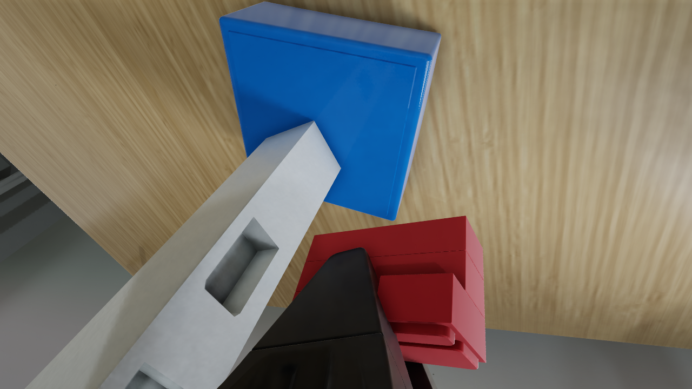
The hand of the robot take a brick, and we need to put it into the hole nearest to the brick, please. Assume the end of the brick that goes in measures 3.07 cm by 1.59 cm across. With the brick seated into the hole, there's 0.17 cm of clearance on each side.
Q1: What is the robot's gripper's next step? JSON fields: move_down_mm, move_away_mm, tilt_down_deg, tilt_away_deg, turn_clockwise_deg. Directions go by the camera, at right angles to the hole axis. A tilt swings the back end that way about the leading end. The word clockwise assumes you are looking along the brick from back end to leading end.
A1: {"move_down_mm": -10.2, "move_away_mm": 3.5, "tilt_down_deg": -1, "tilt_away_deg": 2, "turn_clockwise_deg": 12}
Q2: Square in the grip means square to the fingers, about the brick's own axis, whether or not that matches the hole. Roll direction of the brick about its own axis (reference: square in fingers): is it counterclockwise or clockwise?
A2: Counterclockwise
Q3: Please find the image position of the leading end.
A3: (314, 290)
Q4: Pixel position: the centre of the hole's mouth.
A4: (245, 264)
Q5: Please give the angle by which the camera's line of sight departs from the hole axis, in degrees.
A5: 41
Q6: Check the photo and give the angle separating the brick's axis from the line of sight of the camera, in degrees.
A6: 50
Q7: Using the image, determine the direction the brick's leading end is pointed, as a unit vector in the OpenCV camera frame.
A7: [-0.82, 0.17, 0.54]
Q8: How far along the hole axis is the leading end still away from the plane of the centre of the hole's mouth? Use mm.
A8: 35.5 mm
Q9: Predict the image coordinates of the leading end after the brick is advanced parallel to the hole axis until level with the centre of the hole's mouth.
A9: (237, 293)
